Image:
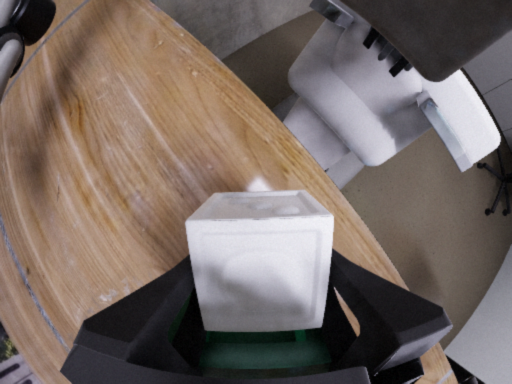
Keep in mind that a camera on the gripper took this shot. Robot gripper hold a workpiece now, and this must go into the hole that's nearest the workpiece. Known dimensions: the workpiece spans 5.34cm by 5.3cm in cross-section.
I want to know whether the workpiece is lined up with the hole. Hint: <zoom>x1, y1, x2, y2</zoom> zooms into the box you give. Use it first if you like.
<zoom>120, 100, 360, 340</zoom>
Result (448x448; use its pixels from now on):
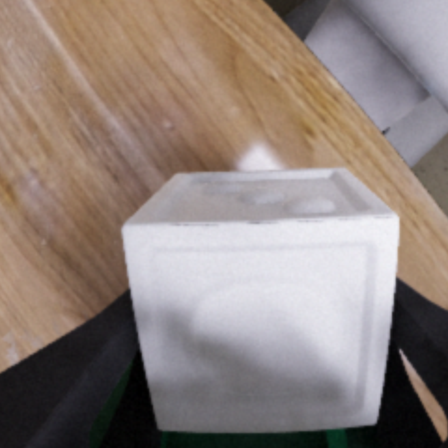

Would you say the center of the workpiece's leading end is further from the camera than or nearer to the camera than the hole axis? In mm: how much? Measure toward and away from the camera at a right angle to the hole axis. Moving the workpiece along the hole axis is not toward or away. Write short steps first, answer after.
Leading end at [266, 369], hole at [240, 378]
Gap along the axis ≈ 3.8 mm
Pushed straight in, it lands at [266, 378]
Its miss has a component of 1.7 px nearer to the camera
Scale that way ≈ 2.39 px/mm
Offset = 1.7 / 2.39 = 0.7 mm
Final answer: nearer, 0.7 mm

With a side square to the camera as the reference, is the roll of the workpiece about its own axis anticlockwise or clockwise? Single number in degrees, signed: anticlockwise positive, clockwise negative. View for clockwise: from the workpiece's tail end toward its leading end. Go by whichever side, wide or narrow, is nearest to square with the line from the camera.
-1

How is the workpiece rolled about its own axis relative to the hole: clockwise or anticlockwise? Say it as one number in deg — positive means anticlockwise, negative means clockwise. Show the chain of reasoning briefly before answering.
Across its leading end, its midline runs from [175, 369] to [357, 363]
Matched to the hole, that would run from [175, 369] to [357, 363]
So it's rolled about 0°
Final answer: 0

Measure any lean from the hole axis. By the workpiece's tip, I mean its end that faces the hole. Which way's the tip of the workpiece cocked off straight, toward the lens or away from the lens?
Toward

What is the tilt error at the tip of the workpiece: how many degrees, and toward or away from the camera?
8° toward the camera

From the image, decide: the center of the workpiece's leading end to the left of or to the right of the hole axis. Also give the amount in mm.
right, 7.6 mm

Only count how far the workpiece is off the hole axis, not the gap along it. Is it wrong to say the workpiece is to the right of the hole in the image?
No

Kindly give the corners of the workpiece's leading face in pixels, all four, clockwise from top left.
[189, 323], [342, 318], [378, 426], [156, 432]

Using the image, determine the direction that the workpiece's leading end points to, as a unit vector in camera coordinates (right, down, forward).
[0.04, 0.98, 0.18]
